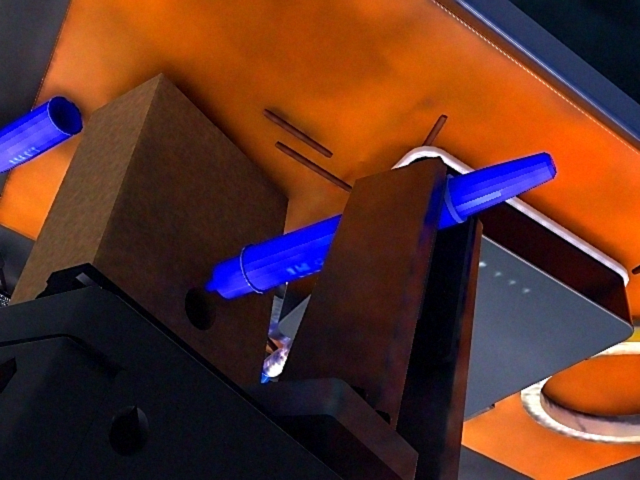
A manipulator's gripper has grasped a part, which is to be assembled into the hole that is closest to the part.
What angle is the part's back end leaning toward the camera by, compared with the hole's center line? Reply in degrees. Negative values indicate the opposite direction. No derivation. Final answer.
-1
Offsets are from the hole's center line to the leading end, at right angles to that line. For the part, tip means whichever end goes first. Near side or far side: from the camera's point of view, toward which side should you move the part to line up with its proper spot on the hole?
Near side
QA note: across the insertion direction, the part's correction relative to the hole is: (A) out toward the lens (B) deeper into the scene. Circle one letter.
A
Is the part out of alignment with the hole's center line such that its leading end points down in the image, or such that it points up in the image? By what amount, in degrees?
Down, 1°
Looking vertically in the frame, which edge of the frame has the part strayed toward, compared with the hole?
The top edge
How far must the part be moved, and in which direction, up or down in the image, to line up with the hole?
6 mm down
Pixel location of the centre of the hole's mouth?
(200, 308)
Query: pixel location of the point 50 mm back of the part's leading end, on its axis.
(339, 240)
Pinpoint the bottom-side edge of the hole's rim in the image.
(207, 329)
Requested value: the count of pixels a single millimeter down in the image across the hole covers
3.2
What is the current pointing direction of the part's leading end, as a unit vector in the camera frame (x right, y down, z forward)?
[-0.83, 0.30, 0.47]
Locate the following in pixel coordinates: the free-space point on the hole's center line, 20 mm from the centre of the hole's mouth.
(250, 293)
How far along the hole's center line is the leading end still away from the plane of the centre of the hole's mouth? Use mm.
2 mm
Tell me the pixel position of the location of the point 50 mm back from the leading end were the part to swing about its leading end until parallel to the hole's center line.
(339, 245)
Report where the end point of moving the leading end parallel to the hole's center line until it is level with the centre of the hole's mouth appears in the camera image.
(201, 289)
